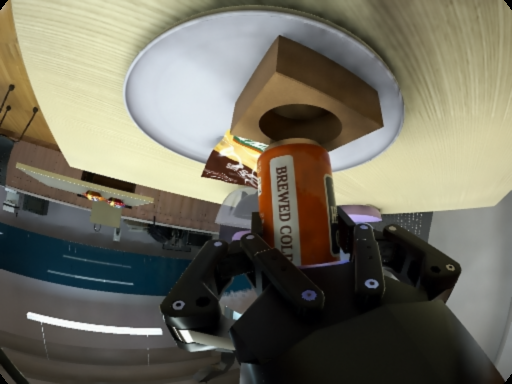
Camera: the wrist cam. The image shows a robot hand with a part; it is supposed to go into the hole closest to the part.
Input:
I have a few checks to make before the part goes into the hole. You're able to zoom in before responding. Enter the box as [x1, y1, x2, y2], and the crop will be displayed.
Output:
[160, 10, 430, 280]
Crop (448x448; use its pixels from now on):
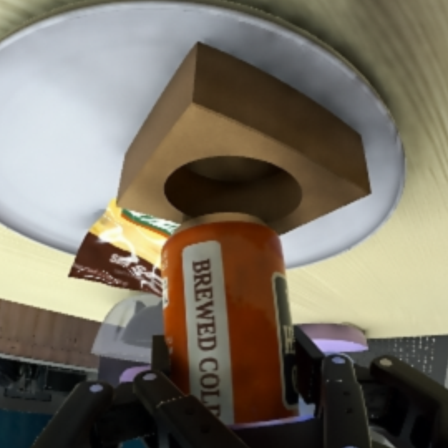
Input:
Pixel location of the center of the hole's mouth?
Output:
(233, 196)
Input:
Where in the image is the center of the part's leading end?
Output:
(219, 233)
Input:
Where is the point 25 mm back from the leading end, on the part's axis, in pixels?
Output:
(224, 283)
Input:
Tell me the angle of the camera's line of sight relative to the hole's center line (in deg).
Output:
60
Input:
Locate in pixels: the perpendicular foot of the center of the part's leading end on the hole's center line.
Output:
(232, 208)
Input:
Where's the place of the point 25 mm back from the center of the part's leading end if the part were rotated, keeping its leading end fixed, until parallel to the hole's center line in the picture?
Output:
(216, 283)
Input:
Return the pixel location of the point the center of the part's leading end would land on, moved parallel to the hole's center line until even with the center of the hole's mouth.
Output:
(220, 222)
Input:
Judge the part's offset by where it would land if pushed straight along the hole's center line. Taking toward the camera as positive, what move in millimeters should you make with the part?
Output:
26.6 mm
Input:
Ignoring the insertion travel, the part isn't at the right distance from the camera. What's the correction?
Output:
Bring it closer to the camera.
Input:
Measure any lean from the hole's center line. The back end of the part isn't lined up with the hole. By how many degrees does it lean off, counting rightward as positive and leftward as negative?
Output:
+9°
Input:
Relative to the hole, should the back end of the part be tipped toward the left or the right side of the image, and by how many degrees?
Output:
Toward the left side, 9 degrees
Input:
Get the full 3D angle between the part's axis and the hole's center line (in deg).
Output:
9
